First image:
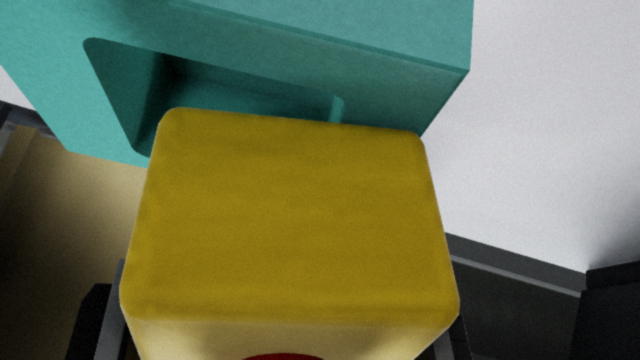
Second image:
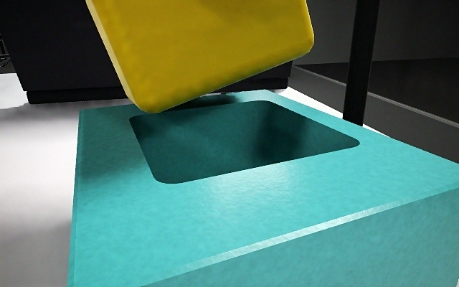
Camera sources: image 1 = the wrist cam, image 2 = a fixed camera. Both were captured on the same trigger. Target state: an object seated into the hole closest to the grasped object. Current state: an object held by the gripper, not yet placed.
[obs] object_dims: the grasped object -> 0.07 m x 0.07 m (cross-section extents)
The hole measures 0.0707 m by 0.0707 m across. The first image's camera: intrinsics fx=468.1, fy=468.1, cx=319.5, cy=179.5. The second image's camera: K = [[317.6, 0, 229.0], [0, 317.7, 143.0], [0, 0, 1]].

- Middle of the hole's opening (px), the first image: (221, 131)
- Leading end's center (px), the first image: (284, 188)
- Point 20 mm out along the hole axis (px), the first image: (204, 187)
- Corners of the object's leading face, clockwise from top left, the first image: (170, 101), (417, 127), (358, 245), (182, 234)
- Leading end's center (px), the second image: (211, 82)
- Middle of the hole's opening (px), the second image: (230, 128)
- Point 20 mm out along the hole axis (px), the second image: (229, 77)
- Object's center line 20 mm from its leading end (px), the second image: (195, 36)
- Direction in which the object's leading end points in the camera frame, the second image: [0.32, 0.90, 0.30]
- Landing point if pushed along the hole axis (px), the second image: (212, 112)
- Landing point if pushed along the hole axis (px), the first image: (292, 149)

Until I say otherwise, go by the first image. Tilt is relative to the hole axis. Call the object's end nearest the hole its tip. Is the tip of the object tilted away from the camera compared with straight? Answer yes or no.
yes

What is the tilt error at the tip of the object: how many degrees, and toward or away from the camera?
16° away from the camera

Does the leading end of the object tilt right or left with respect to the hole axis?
Left

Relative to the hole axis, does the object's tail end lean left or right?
Right

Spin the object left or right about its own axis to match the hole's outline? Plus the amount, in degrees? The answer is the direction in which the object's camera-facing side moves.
1 degree left

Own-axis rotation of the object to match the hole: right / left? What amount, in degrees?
1 degree left
